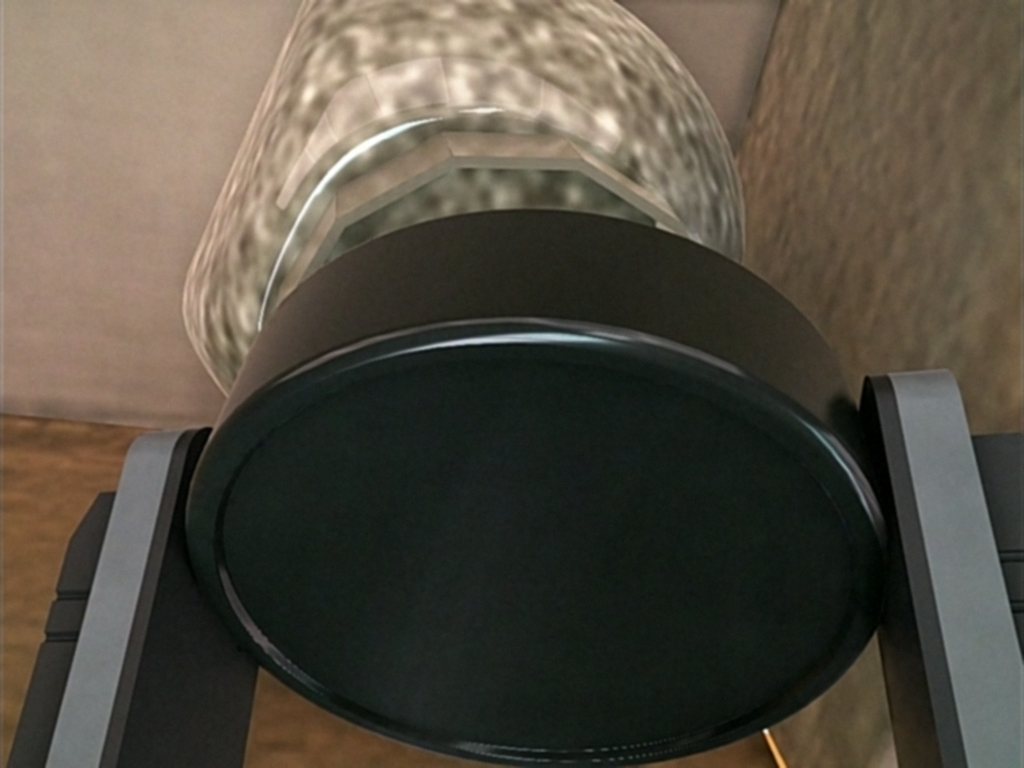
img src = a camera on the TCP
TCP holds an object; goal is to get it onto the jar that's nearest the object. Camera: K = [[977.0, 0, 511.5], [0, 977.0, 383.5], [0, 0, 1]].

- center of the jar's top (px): (504, 380)
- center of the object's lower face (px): (540, 472)
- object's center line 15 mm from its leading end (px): (530, 587)
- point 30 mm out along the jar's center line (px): (546, 509)
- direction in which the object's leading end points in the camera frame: [0.08, -0.66, 0.75]
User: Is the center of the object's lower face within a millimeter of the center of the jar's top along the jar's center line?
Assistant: no
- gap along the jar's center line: 23.2 mm
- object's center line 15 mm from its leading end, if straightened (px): (568, 556)
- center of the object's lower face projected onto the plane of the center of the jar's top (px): (508, 379)
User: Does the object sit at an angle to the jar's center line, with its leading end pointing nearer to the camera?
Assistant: yes
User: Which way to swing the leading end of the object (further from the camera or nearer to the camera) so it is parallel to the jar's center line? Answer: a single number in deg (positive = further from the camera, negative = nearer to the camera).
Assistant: 11
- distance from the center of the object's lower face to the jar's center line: 0.6 mm
